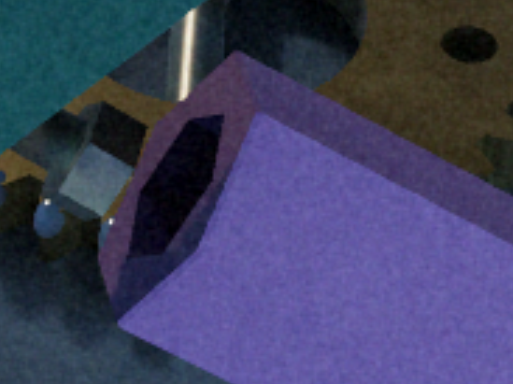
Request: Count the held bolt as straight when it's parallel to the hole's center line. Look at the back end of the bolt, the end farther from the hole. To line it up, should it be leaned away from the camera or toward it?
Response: Toward it
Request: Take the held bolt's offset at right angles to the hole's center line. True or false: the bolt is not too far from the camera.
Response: False
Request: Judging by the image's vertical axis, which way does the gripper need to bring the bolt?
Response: Up
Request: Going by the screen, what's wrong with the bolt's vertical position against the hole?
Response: It's low
